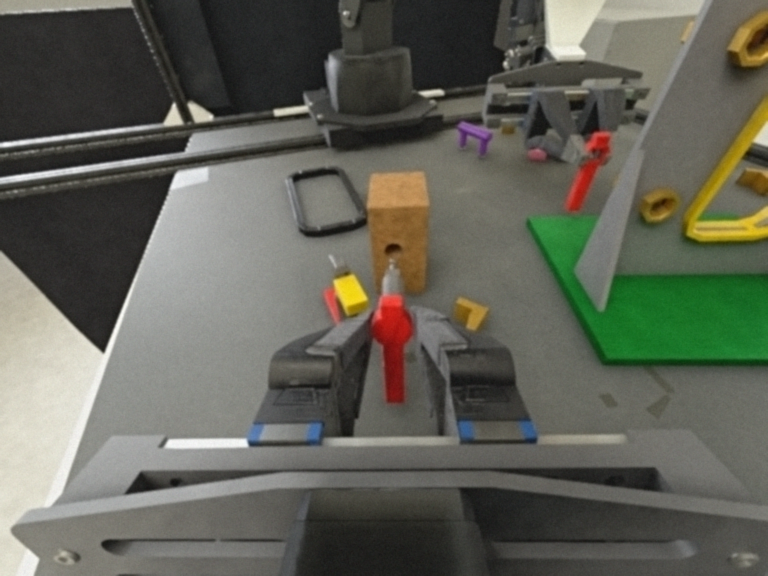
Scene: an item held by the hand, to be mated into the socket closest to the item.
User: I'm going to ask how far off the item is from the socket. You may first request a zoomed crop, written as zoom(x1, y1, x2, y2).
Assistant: zoom(330, 230, 430, 330)
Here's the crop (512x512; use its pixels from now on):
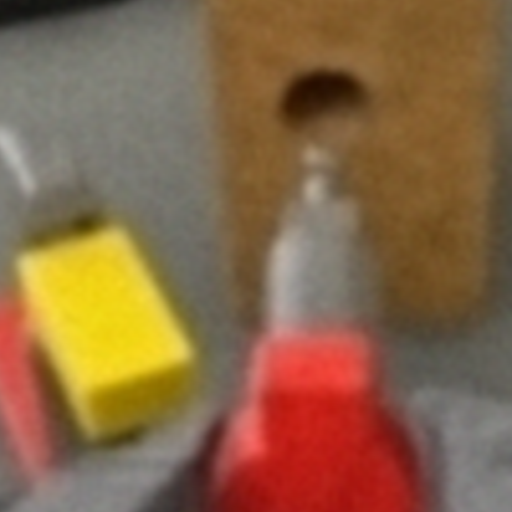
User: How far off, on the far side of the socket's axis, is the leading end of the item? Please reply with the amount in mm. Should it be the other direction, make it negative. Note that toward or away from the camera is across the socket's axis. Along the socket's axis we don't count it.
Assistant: -2.0
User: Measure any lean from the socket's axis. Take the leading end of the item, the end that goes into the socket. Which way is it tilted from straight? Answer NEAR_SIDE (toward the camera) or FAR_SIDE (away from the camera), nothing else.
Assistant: FAR_SIDE
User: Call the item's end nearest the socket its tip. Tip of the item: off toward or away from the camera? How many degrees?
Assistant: Away, 12°
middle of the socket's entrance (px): (326, 108)
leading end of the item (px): (323, 173)
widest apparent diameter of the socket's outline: 96 px
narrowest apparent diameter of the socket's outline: 77 px
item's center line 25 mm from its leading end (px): (322, 266)
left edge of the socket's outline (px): (278, 108)
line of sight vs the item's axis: 27°
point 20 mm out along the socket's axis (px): (326, 198)
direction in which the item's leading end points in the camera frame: [0.03, -0.52, 0.85]
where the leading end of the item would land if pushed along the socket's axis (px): (323, 96)
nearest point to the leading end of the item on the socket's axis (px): (326, 185)
